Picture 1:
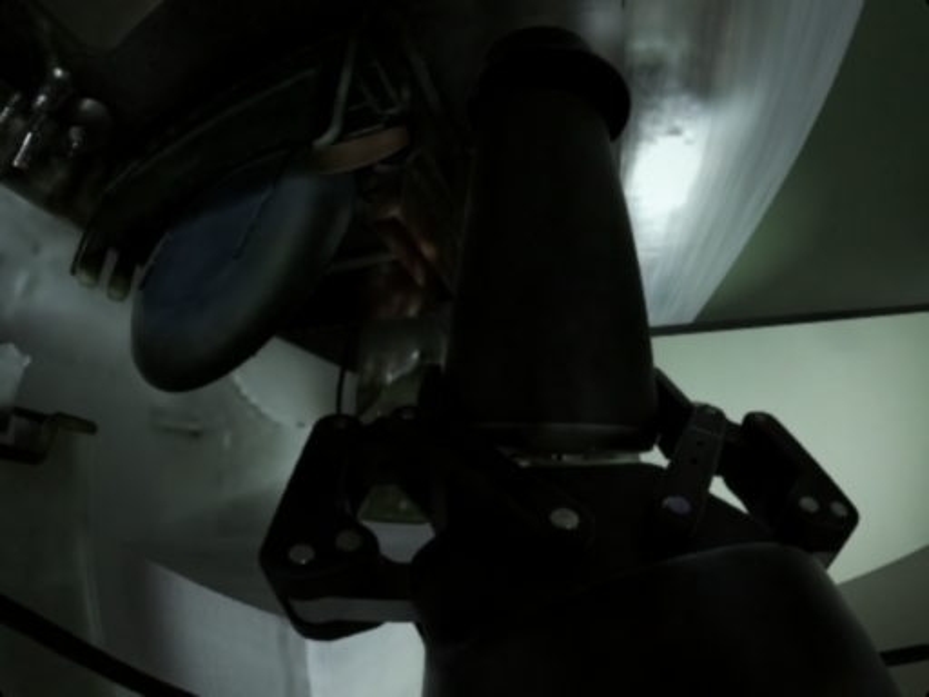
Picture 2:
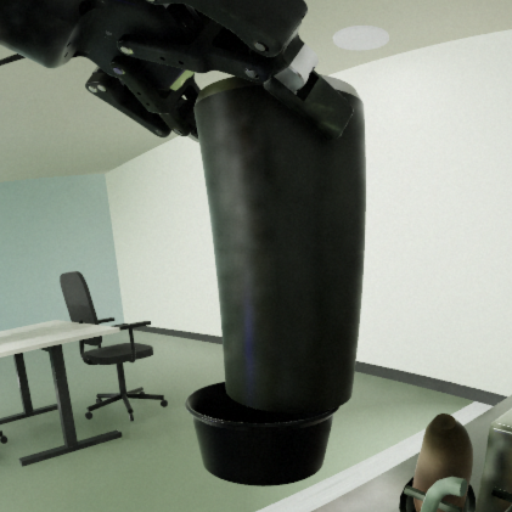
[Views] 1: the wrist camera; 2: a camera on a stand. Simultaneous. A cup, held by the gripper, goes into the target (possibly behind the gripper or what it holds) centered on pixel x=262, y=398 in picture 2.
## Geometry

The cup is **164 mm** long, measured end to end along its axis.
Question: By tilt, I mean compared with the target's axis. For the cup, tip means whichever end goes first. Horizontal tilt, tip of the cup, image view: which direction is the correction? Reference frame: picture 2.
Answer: Right

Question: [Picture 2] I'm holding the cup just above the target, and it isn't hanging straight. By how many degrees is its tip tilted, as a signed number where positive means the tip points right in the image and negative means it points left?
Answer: -2°

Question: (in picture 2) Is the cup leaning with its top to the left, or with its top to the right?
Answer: Top to the right

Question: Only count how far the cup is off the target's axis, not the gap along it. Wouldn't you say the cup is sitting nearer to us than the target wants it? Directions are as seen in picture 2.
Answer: No

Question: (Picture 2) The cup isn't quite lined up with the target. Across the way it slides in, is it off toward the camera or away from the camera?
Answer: away

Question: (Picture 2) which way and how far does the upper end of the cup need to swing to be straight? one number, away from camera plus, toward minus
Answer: +3°

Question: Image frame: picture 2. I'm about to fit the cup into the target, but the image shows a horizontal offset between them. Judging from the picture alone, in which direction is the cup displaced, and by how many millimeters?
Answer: Right, 14.7 mm.

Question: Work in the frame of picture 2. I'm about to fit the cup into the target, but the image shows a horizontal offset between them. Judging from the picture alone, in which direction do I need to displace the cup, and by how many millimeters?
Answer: Left, 14.7 mm.

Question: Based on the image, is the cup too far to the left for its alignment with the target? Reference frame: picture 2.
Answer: No
